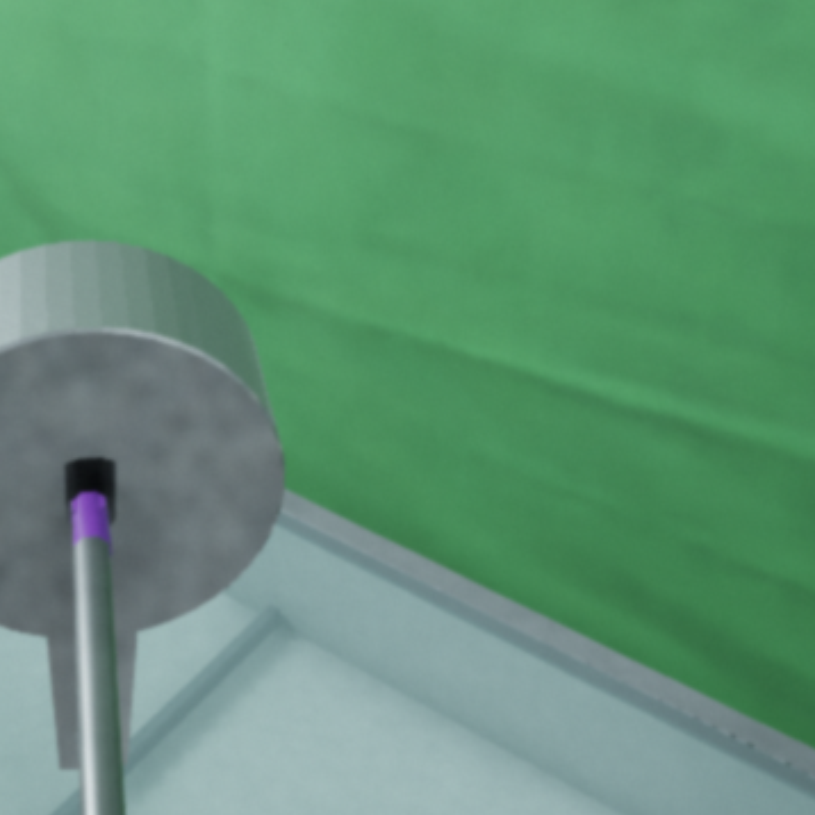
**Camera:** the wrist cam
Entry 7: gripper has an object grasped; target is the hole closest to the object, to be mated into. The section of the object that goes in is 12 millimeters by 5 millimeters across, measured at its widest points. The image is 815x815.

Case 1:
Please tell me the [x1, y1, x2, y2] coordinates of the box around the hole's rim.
[64, 457, 115, 532]

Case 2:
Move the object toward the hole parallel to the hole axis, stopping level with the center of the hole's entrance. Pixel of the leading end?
x=88, y=468

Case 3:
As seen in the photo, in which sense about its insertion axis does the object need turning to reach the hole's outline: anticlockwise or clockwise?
clockwise

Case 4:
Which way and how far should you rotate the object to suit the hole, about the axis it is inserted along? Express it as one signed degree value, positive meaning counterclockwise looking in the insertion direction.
-5°

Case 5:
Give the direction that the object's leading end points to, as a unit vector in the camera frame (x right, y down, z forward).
[-0.11, -0.49, 0.86]

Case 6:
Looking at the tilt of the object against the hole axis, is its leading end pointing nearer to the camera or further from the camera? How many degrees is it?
0 degrees

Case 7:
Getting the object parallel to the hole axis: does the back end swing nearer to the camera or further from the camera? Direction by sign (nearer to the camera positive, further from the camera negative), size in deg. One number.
0

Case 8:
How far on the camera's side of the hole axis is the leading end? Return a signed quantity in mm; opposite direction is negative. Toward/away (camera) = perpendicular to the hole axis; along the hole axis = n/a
5.4

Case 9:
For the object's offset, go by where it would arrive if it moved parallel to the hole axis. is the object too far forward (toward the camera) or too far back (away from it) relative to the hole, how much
too far forward, 5.4 mm

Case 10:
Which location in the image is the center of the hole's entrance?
x=90, y=495

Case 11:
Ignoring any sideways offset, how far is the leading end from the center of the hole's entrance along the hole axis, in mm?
12.2 mm

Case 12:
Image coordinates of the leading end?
x=91, y=519

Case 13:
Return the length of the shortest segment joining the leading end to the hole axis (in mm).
5.4
